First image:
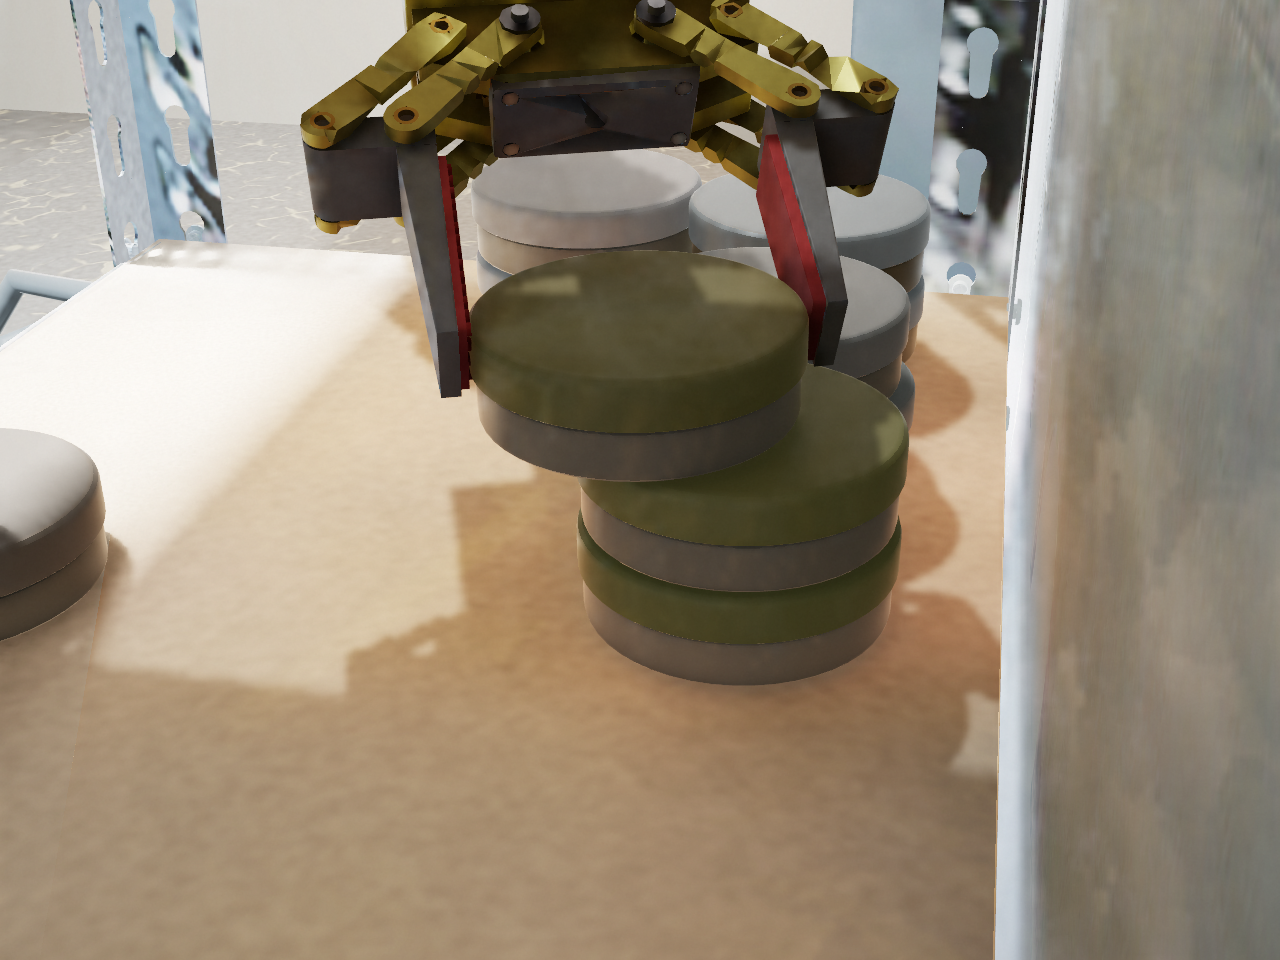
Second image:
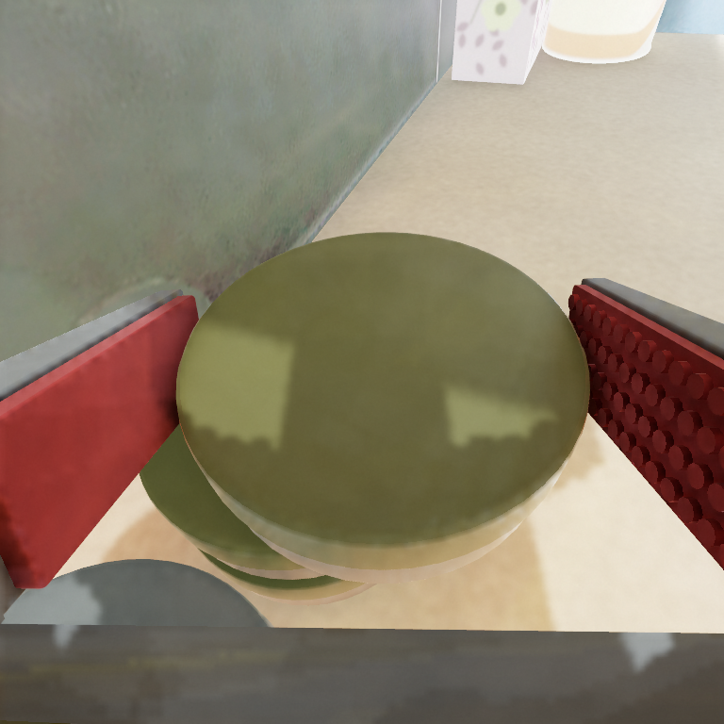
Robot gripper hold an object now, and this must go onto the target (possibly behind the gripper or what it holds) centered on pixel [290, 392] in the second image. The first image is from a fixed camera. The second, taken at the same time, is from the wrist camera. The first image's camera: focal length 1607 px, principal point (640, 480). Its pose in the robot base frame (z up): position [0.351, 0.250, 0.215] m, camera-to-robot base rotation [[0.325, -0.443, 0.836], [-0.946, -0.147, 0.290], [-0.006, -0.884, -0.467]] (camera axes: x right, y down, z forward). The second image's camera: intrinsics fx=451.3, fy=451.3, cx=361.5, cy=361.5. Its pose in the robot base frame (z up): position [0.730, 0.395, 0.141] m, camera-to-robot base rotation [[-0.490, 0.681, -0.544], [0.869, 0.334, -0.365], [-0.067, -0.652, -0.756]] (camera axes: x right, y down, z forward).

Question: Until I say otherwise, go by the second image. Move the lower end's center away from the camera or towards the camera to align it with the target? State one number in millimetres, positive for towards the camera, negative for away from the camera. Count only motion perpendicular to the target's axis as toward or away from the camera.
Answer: -12.7

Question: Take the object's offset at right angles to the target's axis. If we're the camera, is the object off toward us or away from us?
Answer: toward us

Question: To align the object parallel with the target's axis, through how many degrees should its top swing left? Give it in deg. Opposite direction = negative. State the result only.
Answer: 1

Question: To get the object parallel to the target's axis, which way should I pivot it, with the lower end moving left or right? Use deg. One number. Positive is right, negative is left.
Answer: 1

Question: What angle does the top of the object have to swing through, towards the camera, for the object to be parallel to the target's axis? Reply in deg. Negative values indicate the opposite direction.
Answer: 1

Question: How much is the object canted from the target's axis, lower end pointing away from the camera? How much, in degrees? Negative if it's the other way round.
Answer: -1

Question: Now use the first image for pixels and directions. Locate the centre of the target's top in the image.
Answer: (740, 418)

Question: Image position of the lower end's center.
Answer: (639, 406)

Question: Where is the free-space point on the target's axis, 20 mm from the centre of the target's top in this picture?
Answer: (742, 340)

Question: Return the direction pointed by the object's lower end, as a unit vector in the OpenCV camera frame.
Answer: [0.02, 0.87, 0.49]

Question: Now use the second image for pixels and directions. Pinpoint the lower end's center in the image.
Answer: (380, 413)

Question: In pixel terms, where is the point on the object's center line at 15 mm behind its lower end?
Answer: (378, 372)

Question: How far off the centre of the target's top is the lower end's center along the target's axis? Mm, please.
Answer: 1.3 mm

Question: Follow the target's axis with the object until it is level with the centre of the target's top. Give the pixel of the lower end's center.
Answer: (380, 416)

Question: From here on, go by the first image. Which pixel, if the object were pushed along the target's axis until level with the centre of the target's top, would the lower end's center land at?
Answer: (639, 411)

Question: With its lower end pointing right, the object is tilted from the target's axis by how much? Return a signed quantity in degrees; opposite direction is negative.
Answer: 1

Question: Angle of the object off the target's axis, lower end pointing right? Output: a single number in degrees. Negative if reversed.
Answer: 1
